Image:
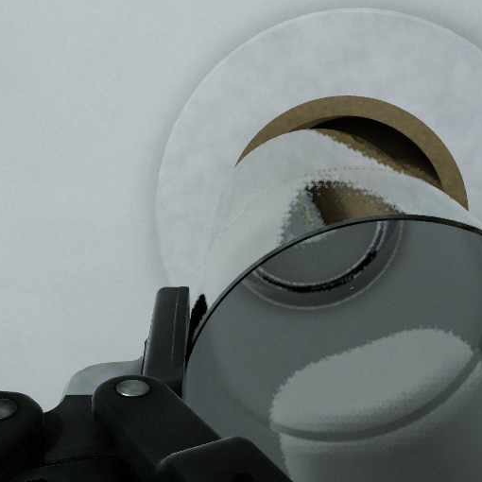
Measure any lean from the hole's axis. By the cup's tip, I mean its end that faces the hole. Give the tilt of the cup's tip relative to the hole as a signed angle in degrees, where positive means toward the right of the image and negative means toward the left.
-21°
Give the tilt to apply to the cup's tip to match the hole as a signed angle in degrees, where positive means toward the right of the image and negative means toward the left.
+21°
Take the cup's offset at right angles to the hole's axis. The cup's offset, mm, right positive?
-6.0 mm
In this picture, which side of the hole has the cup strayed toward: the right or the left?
It has strayed toward the left.
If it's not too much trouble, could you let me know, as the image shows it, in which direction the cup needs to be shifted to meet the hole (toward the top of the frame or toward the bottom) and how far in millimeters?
Toward the bottom of the frame, 1.5 mm
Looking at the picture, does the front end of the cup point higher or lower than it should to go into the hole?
higher
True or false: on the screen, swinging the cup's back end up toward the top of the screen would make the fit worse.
False
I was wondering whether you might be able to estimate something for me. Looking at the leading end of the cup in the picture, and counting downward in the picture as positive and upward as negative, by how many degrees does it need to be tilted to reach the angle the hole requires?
+12°
